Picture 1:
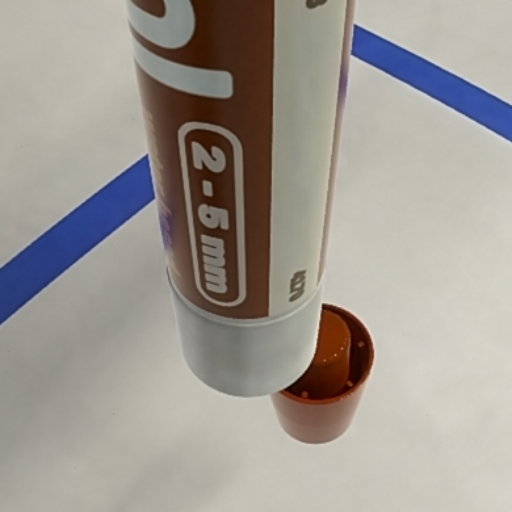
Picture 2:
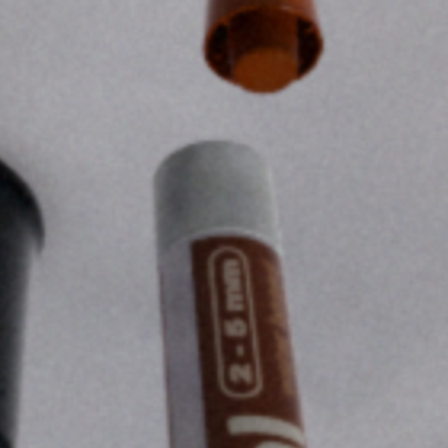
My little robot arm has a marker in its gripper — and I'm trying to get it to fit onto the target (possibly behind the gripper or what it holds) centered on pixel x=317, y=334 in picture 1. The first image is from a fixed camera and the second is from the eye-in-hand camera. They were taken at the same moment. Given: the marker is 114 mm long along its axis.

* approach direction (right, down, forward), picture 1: [0.07, 0.55, 0.83]
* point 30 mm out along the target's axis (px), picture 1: (319, 204)
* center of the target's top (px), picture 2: (264, 74)
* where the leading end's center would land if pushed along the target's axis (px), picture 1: (255, 381)
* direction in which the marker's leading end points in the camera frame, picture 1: [0.01, 0.59, 0.81]
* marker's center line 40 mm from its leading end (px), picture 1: (242, 80)
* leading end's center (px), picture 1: (248, 337)
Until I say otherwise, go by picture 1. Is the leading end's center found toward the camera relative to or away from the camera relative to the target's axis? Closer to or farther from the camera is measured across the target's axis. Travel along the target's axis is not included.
toward
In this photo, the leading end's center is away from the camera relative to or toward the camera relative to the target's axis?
toward
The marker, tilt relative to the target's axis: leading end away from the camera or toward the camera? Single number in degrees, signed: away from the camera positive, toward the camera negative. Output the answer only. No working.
-3
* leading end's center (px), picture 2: (211, 180)
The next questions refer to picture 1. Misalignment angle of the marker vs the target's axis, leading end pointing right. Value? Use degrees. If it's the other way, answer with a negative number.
-4
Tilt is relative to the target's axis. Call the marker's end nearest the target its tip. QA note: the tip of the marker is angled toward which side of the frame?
Left
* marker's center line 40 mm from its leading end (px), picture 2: (235, 417)
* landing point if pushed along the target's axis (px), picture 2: (210, 114)
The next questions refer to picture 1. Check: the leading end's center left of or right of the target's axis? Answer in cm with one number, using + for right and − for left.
-1.0
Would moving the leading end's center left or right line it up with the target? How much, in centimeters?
right, 1.0 cm
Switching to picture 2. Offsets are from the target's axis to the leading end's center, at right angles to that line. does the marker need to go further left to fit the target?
no
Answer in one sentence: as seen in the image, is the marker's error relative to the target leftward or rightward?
Its error is leftward.
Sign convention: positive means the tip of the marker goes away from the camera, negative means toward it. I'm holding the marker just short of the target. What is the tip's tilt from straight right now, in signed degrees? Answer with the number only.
3
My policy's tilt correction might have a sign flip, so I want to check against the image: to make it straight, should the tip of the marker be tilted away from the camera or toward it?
The tip should be tilted toward the camera.
